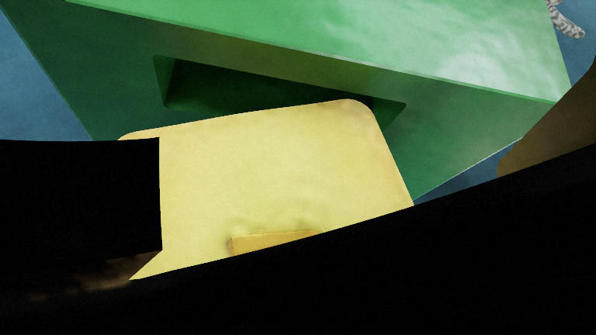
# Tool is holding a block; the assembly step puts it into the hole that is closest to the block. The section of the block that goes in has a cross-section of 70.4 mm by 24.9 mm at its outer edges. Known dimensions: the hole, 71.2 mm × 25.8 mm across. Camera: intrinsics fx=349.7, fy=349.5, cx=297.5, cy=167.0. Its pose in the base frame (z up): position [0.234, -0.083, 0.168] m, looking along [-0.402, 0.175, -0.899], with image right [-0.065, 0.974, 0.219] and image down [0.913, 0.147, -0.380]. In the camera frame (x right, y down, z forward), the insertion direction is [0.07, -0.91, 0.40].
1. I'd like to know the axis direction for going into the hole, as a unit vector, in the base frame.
[-1.00, 0.00, 0.00]

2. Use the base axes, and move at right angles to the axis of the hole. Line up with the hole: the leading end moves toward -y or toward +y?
+y

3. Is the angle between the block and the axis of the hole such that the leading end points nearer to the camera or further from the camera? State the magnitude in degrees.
Further, 4°

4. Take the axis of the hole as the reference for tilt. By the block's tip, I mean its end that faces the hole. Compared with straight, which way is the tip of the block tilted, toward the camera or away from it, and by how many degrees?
Away from the camera, 4°

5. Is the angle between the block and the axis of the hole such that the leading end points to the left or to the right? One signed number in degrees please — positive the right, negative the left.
-20

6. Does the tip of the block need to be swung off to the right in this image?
Yes.

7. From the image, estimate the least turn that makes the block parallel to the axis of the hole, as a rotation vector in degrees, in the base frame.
[0, 5, -20]

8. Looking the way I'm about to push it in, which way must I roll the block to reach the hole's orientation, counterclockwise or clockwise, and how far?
Clockwise, 5°.

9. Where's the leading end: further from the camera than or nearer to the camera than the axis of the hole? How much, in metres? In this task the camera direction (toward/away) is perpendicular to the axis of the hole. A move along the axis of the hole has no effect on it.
Further, 0.0020 m

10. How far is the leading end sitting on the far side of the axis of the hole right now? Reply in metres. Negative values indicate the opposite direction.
0.0020
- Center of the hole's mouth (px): [280, 105]
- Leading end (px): [243, 135]
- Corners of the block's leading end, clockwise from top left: [117, 131], [349, 92], [331, 138], [144, 175]
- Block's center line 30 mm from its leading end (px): [269, 231]
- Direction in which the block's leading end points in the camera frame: [-0.29, -0.87, 0.40]
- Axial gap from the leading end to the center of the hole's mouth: 0.0108 m
